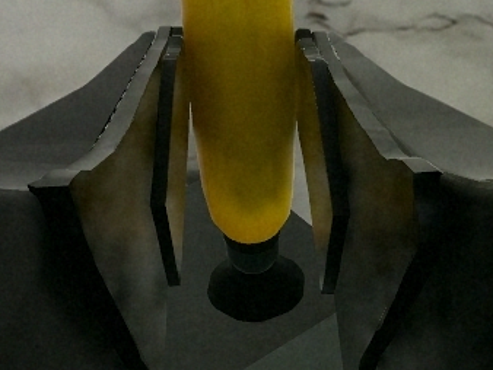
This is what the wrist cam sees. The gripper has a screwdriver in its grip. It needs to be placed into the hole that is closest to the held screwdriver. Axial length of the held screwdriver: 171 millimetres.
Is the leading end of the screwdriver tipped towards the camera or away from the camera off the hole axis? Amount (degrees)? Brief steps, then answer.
If it were straight, the screwdriver would be seen about 47° from end-on
It's seen about 42° from end-on
Its rear end leans 47 - 42 = 5° towards the camera, so its leading end points away from the camera
So: Away, 5 degrees
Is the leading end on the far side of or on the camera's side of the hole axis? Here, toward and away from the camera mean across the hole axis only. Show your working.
Leading end at (253, 260), hole at (256, 284)
Gap along the axis ≈ 10.6 mm
Pushed straight in, it lands at (256, 293)
Its miss has a component of 9.7 px towards the camera
Scale that way ≈ 3.04 px/mm
Offset = 9.7 / 3.04 = 3.2 mm
So: Camera's side
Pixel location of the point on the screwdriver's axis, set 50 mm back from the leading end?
(242, 76)
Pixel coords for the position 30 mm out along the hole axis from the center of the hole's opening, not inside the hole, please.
(248, 184)
